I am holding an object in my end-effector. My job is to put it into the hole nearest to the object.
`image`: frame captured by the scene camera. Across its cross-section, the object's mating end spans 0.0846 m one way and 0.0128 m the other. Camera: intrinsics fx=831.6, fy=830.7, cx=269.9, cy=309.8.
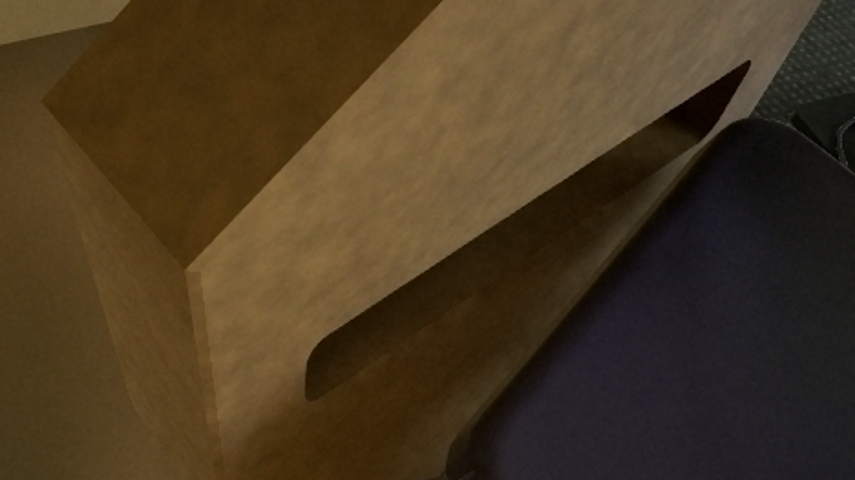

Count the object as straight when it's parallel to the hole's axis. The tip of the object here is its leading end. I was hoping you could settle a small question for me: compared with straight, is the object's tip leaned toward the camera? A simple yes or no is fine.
Yes
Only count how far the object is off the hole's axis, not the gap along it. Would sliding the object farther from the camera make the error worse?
No
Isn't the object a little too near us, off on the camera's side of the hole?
Yes
